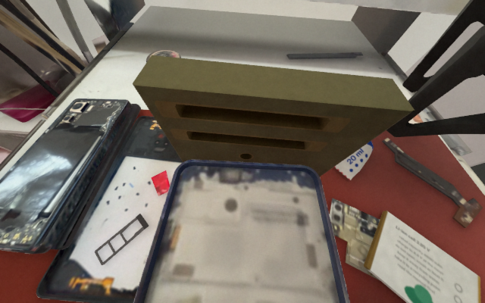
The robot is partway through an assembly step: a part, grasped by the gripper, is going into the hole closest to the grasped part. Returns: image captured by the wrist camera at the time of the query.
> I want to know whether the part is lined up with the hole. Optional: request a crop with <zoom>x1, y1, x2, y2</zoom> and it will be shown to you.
<zoom>90, 33, 360, 303</zoom>
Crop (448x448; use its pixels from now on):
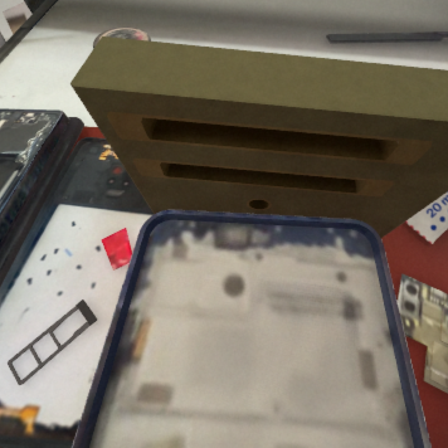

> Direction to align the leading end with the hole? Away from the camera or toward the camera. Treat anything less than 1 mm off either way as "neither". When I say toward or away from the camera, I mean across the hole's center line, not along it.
away

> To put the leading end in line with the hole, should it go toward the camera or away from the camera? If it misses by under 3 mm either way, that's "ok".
ok

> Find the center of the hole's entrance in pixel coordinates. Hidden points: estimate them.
(263, 178)

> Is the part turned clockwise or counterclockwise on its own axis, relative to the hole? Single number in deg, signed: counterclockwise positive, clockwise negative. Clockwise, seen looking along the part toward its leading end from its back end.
+3

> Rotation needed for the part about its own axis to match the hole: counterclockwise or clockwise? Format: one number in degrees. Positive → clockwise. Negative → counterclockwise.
+3

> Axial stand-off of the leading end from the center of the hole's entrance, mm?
18 mm

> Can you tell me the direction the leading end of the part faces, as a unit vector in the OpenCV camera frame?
[0.05, -0.85, 0.53]

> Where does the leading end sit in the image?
(261, 217)

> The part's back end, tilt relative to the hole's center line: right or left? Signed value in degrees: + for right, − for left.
+1

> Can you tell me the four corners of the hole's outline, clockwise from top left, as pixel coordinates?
(158, 162), (368, 180), (358, 193), (164, 176)

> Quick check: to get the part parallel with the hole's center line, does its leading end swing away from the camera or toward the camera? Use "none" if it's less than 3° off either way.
none

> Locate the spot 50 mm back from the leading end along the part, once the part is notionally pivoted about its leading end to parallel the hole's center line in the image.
(251, 405)

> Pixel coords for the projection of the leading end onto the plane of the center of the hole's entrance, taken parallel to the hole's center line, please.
(263, 175)
